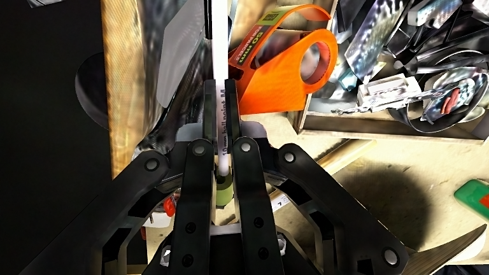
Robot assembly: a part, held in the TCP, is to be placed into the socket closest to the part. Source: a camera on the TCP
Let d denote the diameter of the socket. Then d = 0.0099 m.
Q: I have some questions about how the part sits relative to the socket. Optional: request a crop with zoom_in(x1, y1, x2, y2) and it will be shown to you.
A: zoom_in(180, 120, 280, 220)
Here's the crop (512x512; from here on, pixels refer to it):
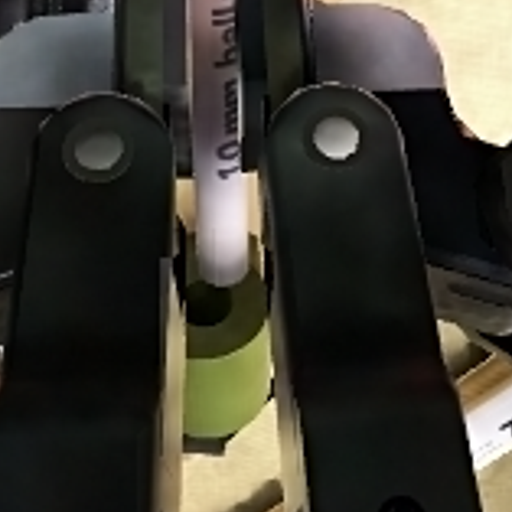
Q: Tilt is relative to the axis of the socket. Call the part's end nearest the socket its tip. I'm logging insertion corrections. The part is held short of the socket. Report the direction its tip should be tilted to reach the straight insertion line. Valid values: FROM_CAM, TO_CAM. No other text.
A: FROM_CAM
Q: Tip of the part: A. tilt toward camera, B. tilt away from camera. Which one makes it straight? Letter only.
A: B
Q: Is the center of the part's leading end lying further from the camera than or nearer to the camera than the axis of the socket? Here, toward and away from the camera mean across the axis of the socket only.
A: nearer
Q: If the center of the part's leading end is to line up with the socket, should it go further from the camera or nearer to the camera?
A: further
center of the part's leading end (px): [223, 268]
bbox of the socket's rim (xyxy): [176, 279, 233, 326]
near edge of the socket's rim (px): [206, 327]
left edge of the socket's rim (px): [176, 305]
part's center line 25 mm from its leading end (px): [220, 155]
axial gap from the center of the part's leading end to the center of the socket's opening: 14.2 mm
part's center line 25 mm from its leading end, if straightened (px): [218, 164]
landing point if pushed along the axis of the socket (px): [226, 318]
